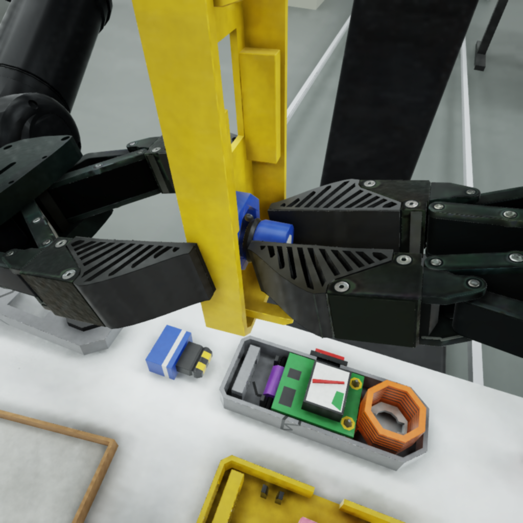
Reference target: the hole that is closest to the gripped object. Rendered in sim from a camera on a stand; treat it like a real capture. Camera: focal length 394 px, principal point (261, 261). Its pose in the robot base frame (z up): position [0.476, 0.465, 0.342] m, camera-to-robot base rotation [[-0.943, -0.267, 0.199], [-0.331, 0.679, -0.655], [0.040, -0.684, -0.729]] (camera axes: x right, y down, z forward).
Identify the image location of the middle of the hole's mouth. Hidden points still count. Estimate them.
(247, 233)
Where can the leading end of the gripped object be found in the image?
(249, 239)
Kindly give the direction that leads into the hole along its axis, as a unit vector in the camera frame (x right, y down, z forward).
[-0.95, -0.19, 0.24]
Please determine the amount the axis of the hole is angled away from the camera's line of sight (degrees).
73
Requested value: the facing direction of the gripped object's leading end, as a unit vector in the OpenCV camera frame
[-0.95, -0.21, 0.24]
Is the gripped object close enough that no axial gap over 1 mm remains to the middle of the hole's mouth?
Yes
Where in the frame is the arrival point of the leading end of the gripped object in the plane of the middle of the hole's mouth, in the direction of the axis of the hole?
(248, 239)
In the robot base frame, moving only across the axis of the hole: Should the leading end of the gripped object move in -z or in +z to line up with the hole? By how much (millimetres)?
3.4 mm +z
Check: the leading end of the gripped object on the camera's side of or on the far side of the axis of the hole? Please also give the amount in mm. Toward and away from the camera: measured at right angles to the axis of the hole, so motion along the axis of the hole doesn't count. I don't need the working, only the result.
2.1 mm to the far side
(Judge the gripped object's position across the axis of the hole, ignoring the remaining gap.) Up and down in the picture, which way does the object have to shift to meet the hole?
Up
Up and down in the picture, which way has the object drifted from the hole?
Down
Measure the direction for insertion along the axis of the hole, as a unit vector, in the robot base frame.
[1.00, 0.03, -0.09]
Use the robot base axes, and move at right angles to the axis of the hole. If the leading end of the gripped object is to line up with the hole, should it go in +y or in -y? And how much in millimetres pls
0.3 mm -y
